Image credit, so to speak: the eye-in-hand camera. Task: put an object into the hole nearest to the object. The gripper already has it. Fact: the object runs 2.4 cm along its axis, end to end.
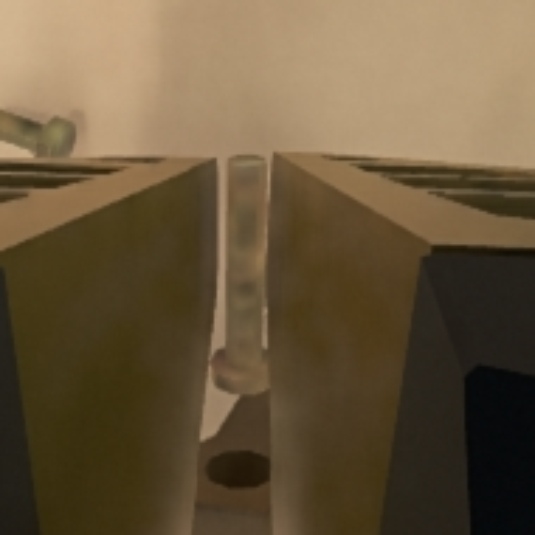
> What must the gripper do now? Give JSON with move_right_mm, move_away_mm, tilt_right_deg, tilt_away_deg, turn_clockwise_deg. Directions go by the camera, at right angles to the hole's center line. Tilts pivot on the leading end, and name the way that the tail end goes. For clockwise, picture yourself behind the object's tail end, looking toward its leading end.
{"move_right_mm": -0.1, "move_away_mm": -0.6, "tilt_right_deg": 0, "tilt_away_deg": 8, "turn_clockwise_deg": 0}
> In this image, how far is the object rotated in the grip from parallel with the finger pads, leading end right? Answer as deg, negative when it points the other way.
0
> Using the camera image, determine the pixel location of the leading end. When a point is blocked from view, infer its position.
(243,377)
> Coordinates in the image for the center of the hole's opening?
(240,469)
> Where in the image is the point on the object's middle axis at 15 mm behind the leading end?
(246,244)
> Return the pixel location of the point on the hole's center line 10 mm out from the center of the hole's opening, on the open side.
(242,382)
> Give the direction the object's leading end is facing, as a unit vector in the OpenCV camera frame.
[-0.02, 0.90, 0.43]
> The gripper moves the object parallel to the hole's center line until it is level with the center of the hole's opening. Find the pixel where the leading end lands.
(240,465)
